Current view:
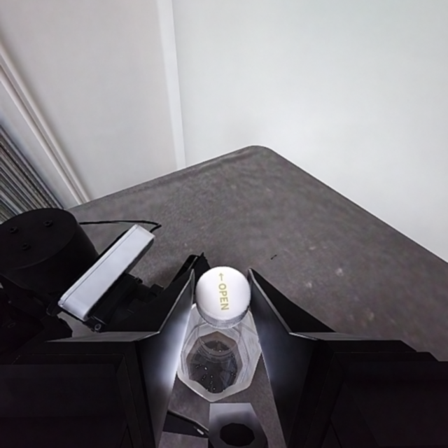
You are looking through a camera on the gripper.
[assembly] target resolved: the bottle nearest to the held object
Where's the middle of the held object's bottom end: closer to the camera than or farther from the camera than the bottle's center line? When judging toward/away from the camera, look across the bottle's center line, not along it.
farther
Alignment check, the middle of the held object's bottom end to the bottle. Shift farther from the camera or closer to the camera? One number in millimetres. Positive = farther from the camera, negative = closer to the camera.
-12.5
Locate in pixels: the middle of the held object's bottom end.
(222, 301)
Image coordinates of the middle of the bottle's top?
(220, 325)
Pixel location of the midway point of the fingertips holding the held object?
(222, 275)
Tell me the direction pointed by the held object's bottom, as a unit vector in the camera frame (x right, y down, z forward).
[-0.04, 0.66, 0.75]
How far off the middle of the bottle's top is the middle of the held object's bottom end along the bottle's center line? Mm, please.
Can't tell exactly from nearly end-on: roughly 0 to 12 mm. A look from the side would settle it.
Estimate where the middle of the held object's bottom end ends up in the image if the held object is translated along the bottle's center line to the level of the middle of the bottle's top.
(222, 302)
